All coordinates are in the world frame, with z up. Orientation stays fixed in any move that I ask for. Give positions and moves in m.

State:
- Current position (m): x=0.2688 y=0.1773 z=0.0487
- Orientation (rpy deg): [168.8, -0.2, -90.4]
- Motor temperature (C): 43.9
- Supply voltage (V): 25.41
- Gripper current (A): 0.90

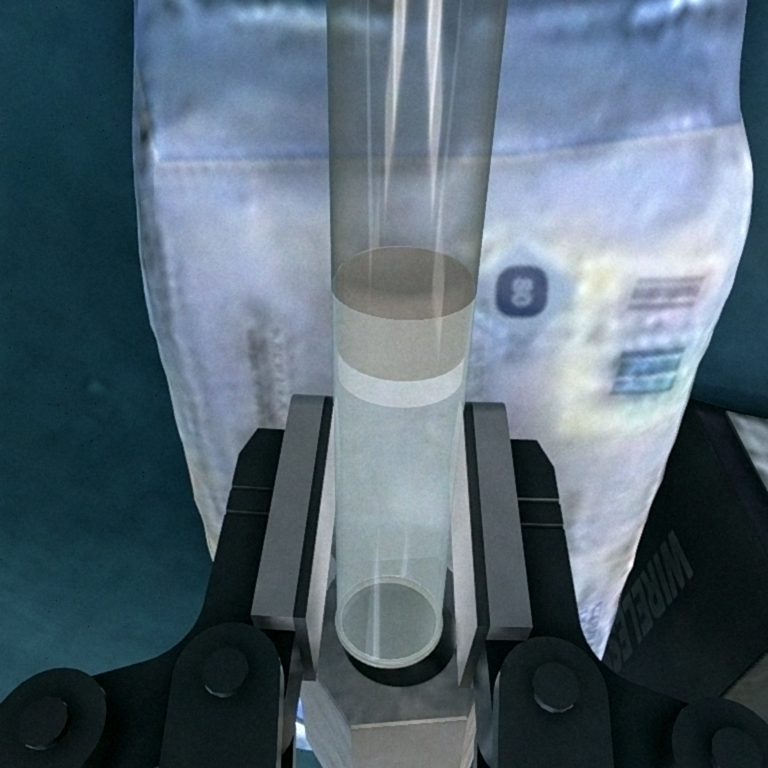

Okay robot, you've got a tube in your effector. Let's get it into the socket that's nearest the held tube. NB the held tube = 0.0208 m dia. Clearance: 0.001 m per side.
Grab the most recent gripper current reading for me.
0.90 A
